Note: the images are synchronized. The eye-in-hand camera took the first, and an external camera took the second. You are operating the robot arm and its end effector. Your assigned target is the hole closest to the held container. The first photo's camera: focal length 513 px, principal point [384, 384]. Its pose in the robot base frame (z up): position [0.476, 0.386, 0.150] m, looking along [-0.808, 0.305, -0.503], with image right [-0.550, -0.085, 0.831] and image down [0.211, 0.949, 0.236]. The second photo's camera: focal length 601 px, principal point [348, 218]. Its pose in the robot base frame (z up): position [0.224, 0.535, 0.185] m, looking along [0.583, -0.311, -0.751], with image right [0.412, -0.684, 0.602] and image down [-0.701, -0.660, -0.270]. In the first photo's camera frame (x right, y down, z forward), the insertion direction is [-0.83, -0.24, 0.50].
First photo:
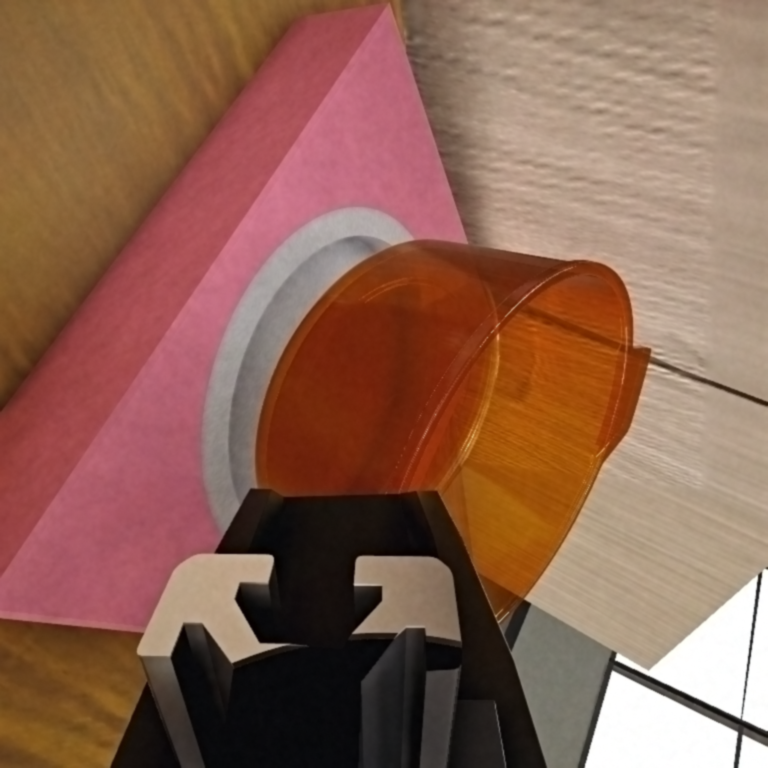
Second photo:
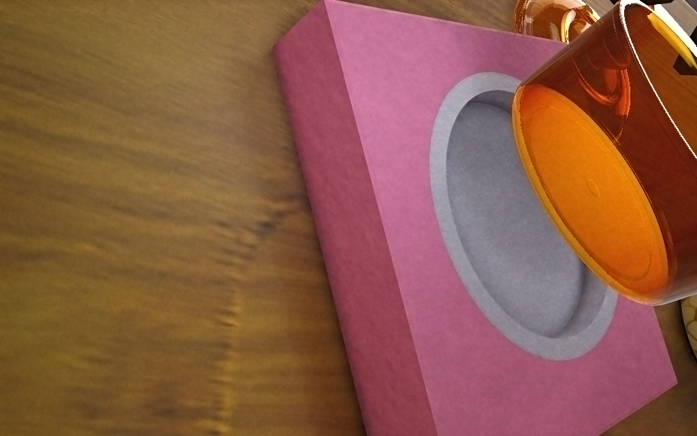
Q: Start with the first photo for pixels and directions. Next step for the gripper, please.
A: Tilt the held container's back end 8.3° up in the image and 8.7° away from the camera, pivoting on its leading end. Shift the held container 6.6 mm away from the camera. Then push it straight in.
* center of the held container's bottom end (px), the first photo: [393, 406]
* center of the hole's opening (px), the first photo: [351, 396]
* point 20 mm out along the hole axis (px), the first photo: [414, 416]
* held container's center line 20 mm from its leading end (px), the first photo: [457, 439]
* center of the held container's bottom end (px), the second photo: [591, 188]
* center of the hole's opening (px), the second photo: [536, 208]
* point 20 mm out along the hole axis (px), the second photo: [591, 190]
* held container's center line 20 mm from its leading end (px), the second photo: [650, 156]
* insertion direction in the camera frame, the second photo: [-0.60, 0.27, 0.75]
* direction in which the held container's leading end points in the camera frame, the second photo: [-0.62, 0.45, 0.64]
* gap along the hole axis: 16.8 mm
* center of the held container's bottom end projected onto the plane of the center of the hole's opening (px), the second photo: [546, 203]
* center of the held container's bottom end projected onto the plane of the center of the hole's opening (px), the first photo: [339, 389]
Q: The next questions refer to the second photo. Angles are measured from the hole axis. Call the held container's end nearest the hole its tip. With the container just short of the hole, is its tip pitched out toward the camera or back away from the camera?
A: Out toward the camera
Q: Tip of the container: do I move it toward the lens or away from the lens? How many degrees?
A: Away from the lens, 6.8°
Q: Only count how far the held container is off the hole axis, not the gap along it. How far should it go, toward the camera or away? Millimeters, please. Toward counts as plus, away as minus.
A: +6.7 mm
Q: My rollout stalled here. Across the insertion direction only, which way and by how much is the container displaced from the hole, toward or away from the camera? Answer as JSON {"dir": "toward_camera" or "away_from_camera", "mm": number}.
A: {"dir": "away_from_camera", "mm": 6.7}
